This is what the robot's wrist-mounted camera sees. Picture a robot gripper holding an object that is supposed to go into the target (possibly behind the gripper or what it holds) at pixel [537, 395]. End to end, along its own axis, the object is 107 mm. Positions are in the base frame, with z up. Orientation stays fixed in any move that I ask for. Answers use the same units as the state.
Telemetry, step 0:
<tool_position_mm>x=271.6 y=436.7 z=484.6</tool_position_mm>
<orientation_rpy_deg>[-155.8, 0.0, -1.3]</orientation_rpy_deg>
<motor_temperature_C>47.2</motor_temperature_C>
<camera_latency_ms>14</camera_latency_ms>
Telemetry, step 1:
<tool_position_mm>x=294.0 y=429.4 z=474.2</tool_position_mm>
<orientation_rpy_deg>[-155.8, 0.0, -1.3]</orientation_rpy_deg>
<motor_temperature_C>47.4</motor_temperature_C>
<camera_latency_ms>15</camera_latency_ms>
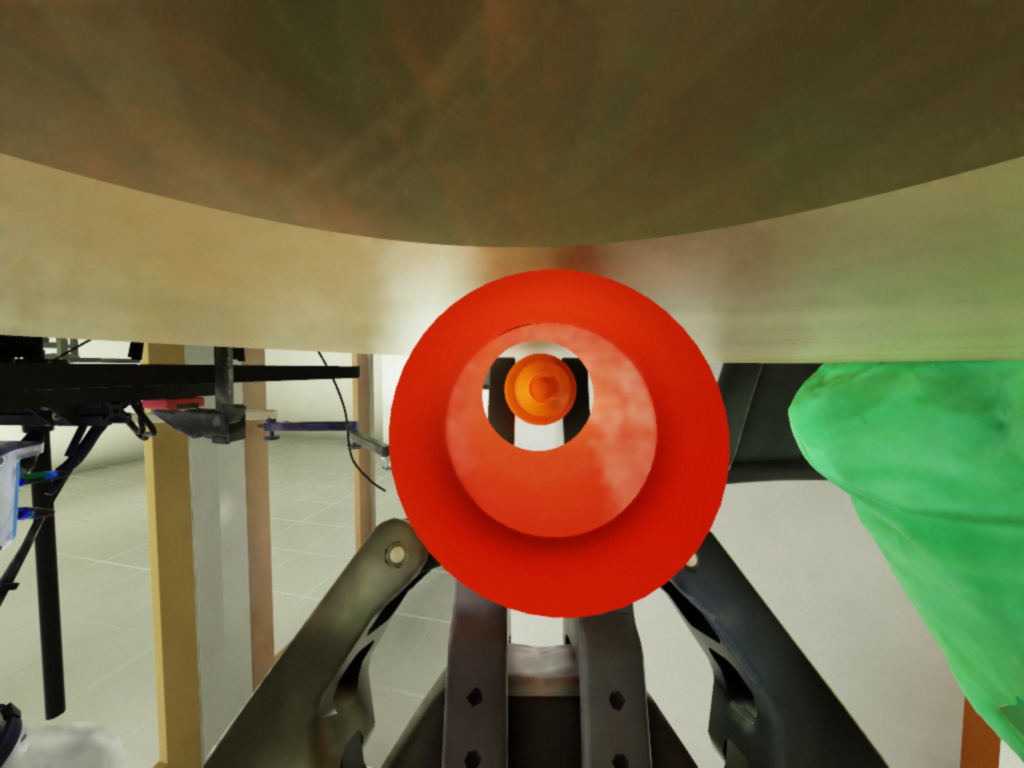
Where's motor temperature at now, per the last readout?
47.4 C

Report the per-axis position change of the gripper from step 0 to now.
x=22.4 y=-7.3 z=-10.4
